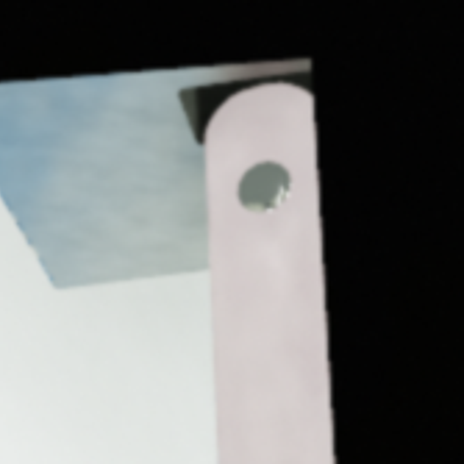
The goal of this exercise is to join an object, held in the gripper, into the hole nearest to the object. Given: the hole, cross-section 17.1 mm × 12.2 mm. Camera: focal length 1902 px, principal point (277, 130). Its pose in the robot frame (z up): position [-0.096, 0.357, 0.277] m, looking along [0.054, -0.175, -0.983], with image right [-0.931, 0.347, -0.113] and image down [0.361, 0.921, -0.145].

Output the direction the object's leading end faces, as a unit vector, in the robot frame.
[-0.23, -0.90, -0.37]
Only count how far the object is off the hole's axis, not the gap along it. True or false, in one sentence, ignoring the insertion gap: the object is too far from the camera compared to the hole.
False, it is not too far from the camera.
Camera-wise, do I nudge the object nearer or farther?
farther
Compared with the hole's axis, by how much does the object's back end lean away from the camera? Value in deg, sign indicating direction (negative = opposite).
0.0
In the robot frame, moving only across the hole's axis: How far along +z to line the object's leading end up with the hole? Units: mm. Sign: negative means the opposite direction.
-2
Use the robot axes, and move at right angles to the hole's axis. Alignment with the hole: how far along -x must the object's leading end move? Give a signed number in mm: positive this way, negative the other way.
-1
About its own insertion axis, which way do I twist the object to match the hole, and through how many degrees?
Clockwise, through 11.6 degrees.
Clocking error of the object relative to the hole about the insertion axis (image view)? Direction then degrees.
CCW 11.6 deg
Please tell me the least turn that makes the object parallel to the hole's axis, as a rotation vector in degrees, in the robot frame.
[0, 0, 1]
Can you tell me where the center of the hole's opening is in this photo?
(269, 107)
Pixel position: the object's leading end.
(270, 99)
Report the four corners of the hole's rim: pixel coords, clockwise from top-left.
(175, 88), (344, 65), (358, 125), (198, 147)
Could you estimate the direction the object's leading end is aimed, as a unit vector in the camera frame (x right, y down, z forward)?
[-0.06, -0.86, 0.51]
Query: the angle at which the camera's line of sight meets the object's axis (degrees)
58.7°
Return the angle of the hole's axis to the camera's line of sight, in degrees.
59.0°
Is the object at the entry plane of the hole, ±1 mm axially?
yes
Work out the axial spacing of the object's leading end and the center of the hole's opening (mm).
0 mm
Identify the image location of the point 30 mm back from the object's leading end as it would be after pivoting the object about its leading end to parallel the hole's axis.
(292, 372)
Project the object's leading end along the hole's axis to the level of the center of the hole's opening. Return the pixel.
(270, 97)
